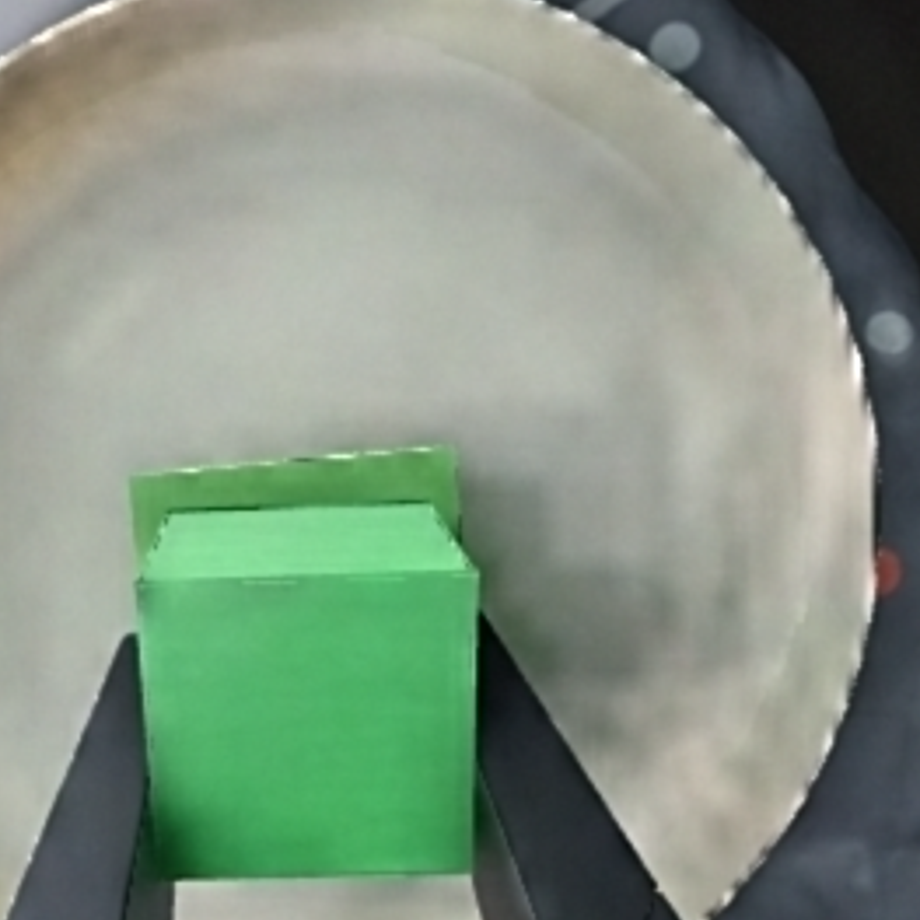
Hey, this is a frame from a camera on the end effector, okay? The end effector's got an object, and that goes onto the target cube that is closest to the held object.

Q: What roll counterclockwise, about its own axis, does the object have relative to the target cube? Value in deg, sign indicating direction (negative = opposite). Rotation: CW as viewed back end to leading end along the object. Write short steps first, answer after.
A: Across its leading end, its midline runs from [174, 631] to [429, 623]
Matched to the target cube, that would run from [174, 637] to [429, 617]
So it's rolled about 3° clockwise
Answer: -3

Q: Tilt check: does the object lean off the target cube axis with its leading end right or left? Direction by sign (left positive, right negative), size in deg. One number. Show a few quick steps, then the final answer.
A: Leading end at [301, 627]
30 mm back along its center line: [310, 728]
If it were straight, that would be at [301, 677]
The difference has a component of 9.6 px right
At about 10.7 px/mm, that's 9.6 / 10.7 = 0.9 mm
Its back end leans asin(0.9 / 30) = 2° that way, so its leading end points left
Answer: 2

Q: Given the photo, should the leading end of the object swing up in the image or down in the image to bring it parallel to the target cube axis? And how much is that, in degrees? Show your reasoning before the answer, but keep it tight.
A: Leading end at [301, 627]
30 mm back along its center line: [310, 728]
If it were straight, that would be at [301, 677]
The difference has a component of 52.7 px down in the image
At about 10.47 px/mm, that's 52.7 / 10.47 = 5.0 mm
Its back end leans asin(5.0 / 30) = 10° that way, so its leading end points up in the image
Answer: 10° down

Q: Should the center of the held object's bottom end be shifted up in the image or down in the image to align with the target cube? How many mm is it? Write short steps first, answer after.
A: Leading end at [301, 627], target cube at [303, 623]
Gap along the axis ≈ 31.9 mm
Pushed straight on, it lands at [300, 595]
Its miss has a component of 28.0 px up in the image
Scale that way ≈ 6.52 px/mm
Offset = 28.0 / 6.52 = 4.3 mm
Answer: 4.3 mm down

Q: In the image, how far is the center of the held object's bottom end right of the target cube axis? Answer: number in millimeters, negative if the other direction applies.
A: -0.5

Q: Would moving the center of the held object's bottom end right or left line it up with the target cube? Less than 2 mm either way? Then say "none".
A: none

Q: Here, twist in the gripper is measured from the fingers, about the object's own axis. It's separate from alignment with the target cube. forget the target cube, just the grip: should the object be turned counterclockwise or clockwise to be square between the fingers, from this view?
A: counterclockwise
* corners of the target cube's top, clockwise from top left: [127, 475], [456, 445], [478, 769], [158, 791]
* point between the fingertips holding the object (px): [282, 640]
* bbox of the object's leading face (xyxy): [166, 498, 430, 747]
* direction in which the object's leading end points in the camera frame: [0.03, -0.27, 0.96]
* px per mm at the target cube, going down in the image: 6.5
